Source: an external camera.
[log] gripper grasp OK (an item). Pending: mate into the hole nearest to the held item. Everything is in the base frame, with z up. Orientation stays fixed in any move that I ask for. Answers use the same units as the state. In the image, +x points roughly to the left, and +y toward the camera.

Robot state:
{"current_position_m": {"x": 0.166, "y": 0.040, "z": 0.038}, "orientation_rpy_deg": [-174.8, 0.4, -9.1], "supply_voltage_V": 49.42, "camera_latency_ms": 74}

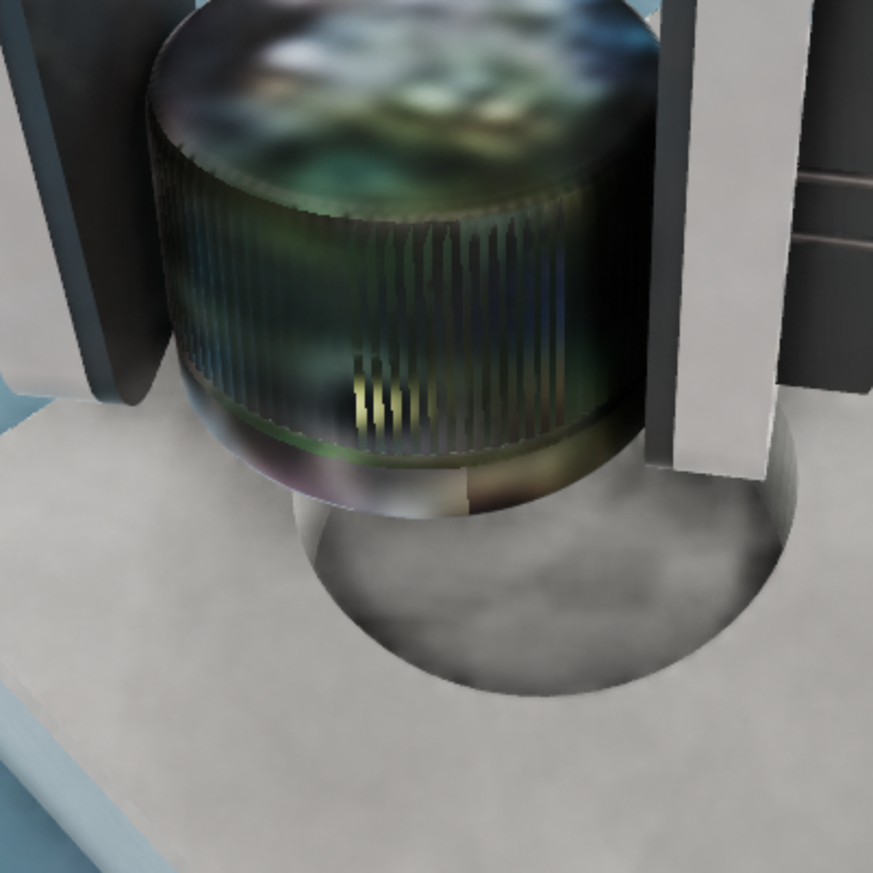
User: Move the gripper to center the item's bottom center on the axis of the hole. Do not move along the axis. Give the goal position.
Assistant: {"x": 0.159, "y": 0.041, "z": 0.038}

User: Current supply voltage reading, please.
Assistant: 49.42 V

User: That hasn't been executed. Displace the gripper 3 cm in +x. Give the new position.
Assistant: {"x": 0.196, "y": 0.040, "z": 0.038}
